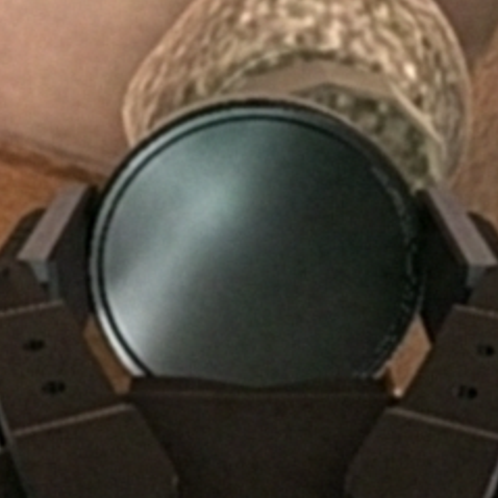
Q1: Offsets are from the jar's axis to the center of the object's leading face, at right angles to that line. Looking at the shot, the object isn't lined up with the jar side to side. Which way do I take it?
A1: Right
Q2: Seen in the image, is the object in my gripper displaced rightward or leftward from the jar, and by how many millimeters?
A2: Leftward, 16 mm
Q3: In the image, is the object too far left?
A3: Yes
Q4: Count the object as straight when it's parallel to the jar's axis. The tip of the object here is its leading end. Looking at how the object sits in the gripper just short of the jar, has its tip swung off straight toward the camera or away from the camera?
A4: Its tip has swung 18° away from the camera.
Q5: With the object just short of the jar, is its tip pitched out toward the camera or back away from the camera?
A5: Back away from the camera
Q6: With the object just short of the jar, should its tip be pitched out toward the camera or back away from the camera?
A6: Out toward the camera
